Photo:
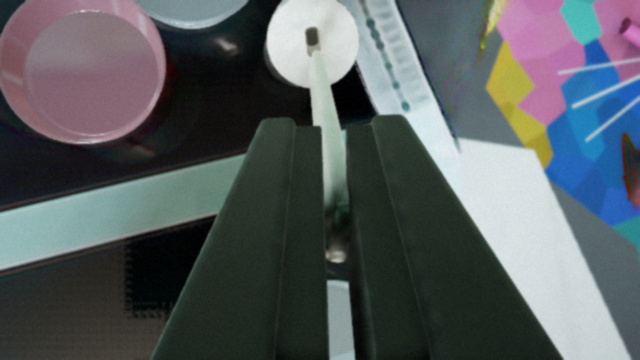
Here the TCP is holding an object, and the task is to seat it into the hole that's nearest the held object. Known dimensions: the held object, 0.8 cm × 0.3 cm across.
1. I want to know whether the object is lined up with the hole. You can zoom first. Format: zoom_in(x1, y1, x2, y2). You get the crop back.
zoom_in(280, 0, 380, 100)
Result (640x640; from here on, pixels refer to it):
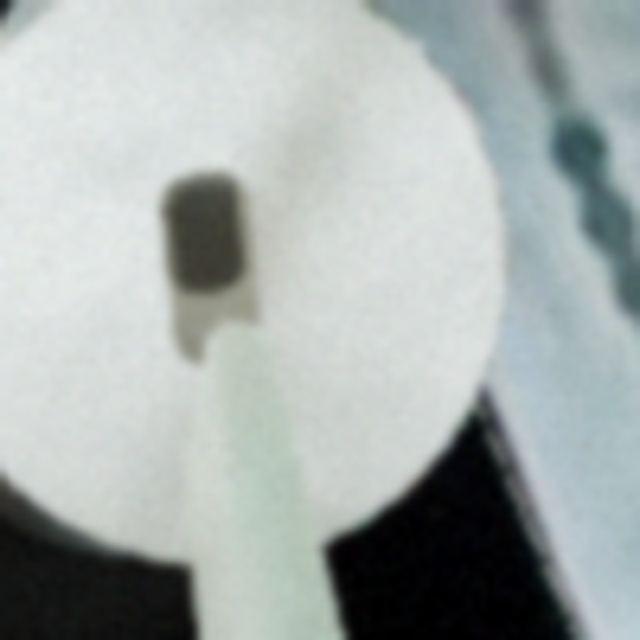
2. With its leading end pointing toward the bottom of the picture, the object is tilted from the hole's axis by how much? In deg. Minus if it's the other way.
-1
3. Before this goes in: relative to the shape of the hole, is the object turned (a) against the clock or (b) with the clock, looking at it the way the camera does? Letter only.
b
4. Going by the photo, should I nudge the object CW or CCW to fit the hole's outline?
Nudge it 16° CCW.
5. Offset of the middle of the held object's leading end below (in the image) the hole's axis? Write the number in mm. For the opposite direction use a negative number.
3.4
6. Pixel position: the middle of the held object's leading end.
[228, 414]
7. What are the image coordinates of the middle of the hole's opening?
[211, 269]
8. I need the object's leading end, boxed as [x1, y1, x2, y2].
[184, 322, 273, 504]
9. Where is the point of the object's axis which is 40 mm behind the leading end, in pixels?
[260, 620]
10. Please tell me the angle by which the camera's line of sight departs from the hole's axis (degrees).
7 degrees
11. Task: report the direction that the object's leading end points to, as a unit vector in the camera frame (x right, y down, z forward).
[-0.03, -0.35, 0.93]
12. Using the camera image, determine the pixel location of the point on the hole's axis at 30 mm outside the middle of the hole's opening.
[228, 354]
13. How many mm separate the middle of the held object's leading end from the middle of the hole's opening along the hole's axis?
Unclear when looking along the axis: probably 15 to 36 mm. A side view would help.
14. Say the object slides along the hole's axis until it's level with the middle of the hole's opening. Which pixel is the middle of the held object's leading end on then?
[215, 338]
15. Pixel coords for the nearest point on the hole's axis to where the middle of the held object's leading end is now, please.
[224, 336]
